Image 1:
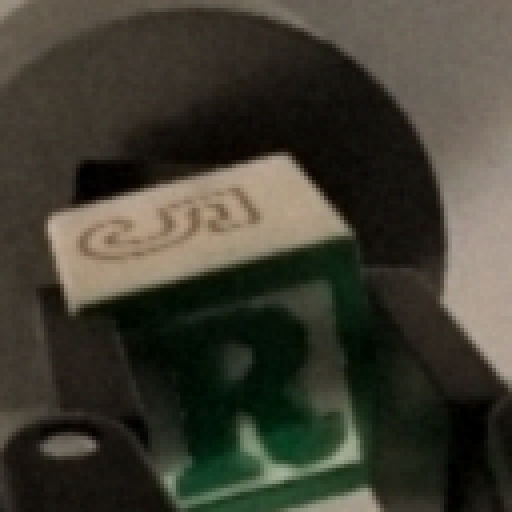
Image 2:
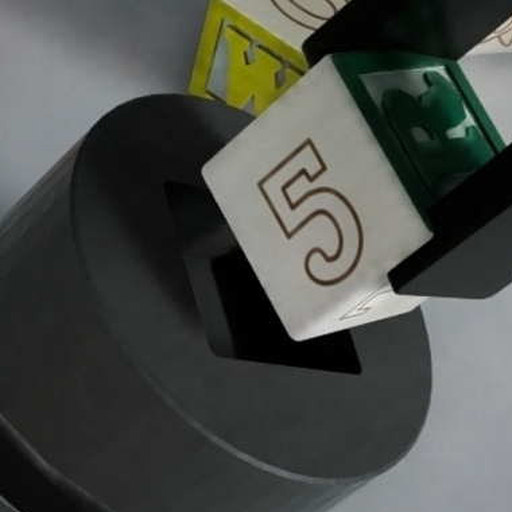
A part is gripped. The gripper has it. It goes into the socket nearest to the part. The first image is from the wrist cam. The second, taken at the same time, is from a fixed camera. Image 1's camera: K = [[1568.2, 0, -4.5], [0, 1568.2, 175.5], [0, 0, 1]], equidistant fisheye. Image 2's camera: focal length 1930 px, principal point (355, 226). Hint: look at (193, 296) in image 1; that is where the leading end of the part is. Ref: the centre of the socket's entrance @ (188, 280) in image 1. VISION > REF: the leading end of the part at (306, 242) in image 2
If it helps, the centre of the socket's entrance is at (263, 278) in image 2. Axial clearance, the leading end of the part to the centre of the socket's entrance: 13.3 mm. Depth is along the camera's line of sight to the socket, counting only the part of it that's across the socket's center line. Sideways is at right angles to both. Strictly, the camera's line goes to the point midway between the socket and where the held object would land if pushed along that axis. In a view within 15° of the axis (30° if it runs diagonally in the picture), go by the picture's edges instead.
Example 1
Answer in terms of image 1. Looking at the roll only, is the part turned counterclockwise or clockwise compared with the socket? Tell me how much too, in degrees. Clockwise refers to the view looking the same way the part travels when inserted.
counterclockwise, 18 degrees
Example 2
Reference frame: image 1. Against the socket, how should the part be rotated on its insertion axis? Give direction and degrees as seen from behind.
Clockwise 18°
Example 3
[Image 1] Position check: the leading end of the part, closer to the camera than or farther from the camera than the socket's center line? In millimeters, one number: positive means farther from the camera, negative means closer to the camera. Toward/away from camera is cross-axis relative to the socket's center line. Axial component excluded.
-3.4
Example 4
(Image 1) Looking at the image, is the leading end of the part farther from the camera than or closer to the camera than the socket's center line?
closer
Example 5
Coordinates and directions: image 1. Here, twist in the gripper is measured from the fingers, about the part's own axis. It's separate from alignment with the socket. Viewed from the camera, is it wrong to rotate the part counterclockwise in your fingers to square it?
Yes
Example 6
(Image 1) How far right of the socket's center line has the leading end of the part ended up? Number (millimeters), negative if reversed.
-0.3
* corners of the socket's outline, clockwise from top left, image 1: (75, 159), (319, 169), (291, 393), (57, 389)
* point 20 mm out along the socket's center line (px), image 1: (217, 338)
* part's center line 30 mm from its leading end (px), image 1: (238, 397)
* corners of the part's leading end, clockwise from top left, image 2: (195, 169), (320, 149), (411, 312), (291, 346)
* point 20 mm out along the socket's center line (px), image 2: (343, 211)
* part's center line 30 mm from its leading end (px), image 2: (437, 137)
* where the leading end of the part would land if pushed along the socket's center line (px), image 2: (253, 287)
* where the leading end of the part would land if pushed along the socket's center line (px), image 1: (174, 260)
